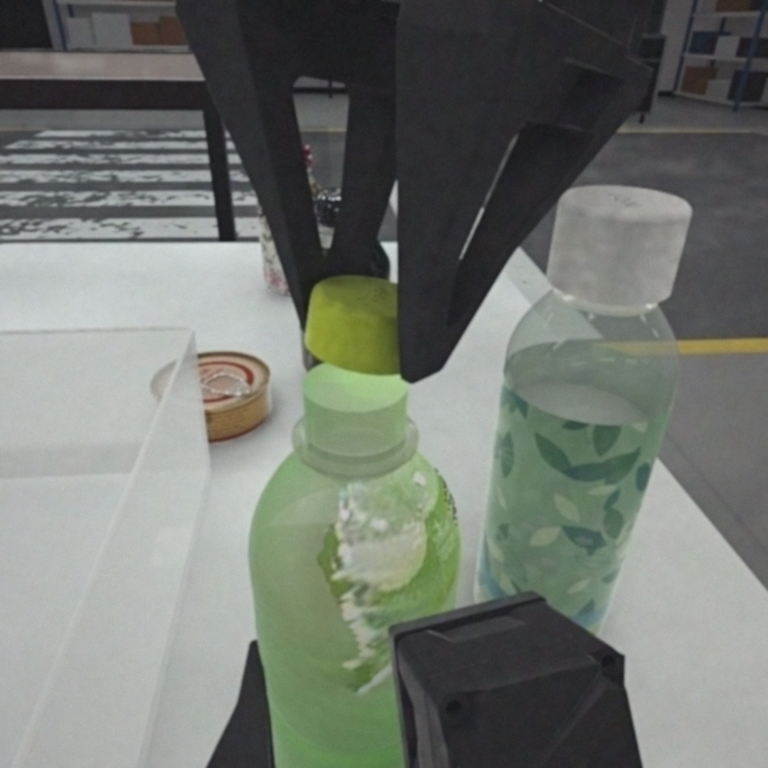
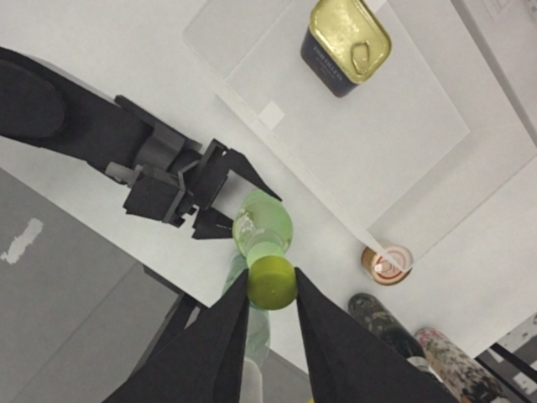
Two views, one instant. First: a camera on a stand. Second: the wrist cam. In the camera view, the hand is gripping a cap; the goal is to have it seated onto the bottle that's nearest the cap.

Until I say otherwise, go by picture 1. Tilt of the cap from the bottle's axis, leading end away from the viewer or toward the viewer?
toward
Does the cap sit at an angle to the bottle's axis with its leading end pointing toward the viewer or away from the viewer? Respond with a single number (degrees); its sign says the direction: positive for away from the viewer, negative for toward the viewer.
-3
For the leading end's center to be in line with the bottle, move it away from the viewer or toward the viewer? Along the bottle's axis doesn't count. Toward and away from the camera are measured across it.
toward
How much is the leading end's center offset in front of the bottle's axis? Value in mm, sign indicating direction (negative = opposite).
-8
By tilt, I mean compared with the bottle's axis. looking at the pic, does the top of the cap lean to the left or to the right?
right
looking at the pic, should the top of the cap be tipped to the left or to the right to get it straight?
left
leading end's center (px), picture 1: (365, 347)
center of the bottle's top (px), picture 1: (355, 382)
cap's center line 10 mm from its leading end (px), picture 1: (371, 309)
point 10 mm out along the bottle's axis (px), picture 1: (355, 345)
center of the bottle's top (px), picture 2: (265, 259)
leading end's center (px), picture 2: (271, 274)
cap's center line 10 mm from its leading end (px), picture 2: (272, 287)
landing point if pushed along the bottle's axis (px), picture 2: (271, 269)
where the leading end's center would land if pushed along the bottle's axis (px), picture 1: (365, 366)
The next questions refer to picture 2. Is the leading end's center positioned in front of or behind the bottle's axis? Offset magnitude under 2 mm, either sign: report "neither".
behind
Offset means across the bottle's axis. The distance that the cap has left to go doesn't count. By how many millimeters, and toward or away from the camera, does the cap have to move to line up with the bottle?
8 mm toward the camera.
